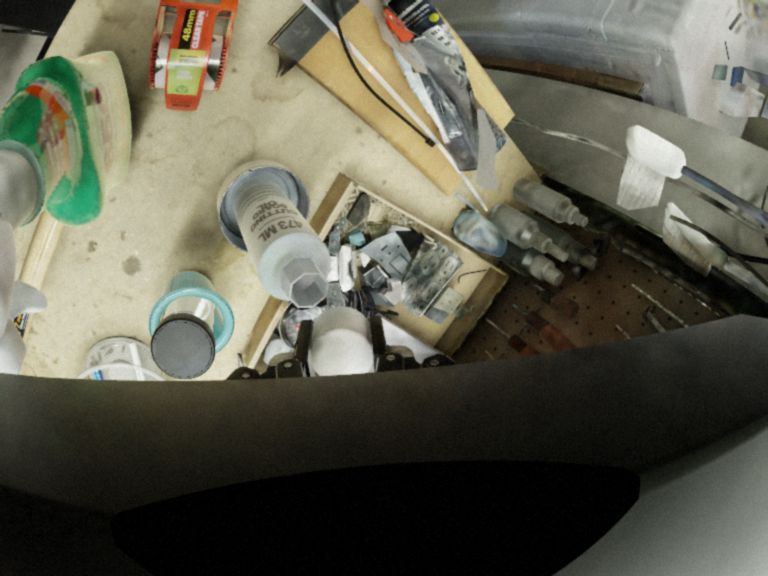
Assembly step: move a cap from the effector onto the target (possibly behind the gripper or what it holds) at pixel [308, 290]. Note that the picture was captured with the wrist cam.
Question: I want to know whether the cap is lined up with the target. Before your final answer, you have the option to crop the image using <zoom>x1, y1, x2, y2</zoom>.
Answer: <zoom>240, 230, 390, 380</zoom>
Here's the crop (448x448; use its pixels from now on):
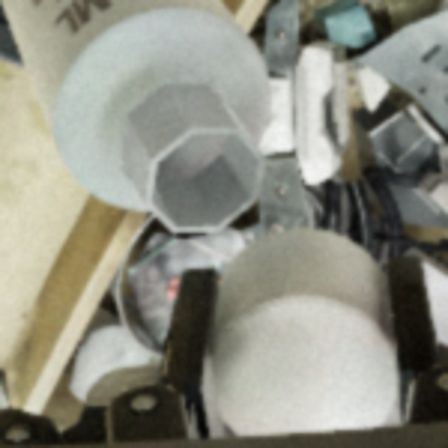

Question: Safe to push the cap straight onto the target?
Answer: No. Swing the cap's rear end 16 degrees right and 19 degrees away from the camera, pivoting on its leading end. Shift the cap 3.6 mm left and 7.0 mm toward the camera. Then guide it straight on.
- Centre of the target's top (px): (205, 181)
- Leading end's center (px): (303, 305)
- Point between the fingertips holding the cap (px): (303, 304)
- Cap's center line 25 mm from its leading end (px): (303, 380)
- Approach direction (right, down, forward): [-0.46, -0.51, 0.73]
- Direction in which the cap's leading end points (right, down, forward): [-0.09, -0.39, 0.91]
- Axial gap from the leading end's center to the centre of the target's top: 38.9 mm
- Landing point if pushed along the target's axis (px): (233, 195)
